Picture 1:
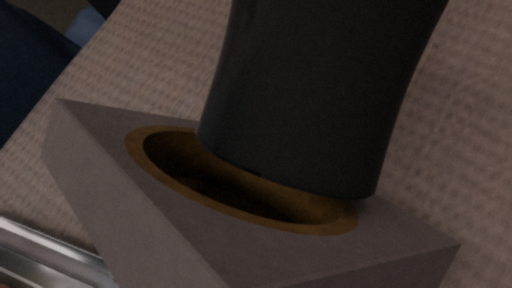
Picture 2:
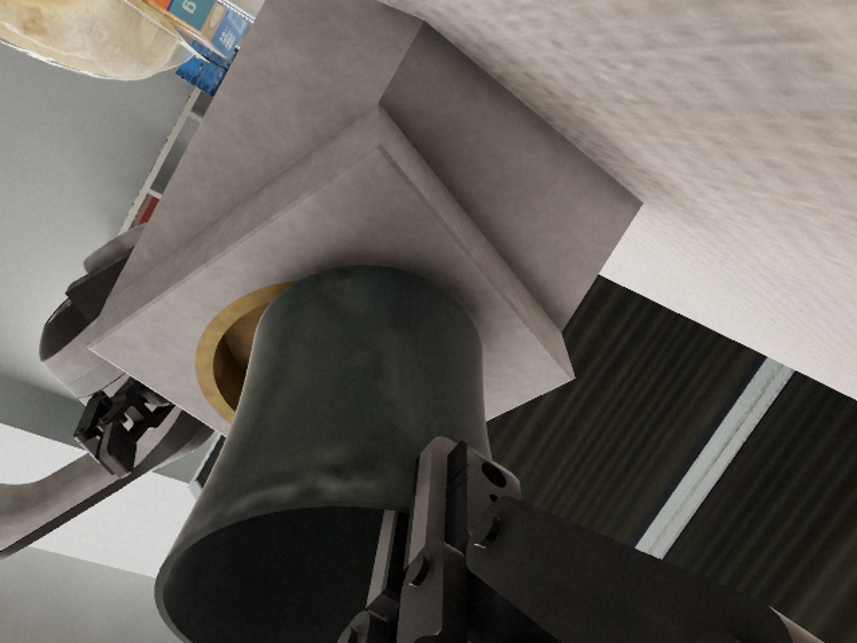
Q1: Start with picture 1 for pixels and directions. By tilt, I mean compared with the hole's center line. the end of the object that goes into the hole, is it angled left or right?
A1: right
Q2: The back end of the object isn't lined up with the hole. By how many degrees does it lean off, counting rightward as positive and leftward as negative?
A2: -3°
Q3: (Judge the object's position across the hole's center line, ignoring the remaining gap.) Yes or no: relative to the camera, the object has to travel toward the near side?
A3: Yes
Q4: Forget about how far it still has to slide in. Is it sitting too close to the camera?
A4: No
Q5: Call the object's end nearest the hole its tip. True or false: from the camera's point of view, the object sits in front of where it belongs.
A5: False
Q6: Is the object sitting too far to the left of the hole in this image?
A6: No
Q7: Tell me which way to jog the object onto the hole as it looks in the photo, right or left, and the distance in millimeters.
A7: Left, 13.7 millimeters
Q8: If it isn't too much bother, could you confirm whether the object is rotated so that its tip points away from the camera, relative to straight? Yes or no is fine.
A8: No
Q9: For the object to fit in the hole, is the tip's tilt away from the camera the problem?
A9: No
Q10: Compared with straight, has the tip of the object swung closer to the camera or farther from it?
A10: closer
